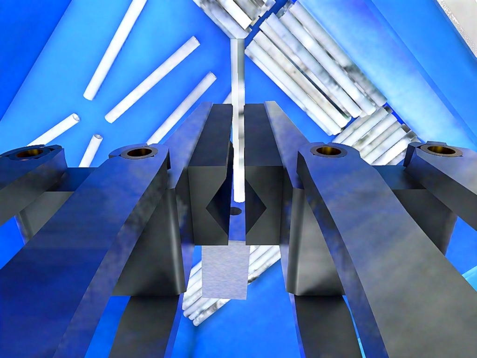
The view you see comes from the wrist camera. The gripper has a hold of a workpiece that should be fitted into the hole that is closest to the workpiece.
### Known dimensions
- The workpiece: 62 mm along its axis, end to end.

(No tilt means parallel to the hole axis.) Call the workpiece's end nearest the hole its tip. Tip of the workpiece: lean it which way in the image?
Left
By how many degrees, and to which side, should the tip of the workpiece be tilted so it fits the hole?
3° to the left
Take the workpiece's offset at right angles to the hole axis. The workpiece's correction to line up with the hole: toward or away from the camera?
Away
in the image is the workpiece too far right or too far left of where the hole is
too far right
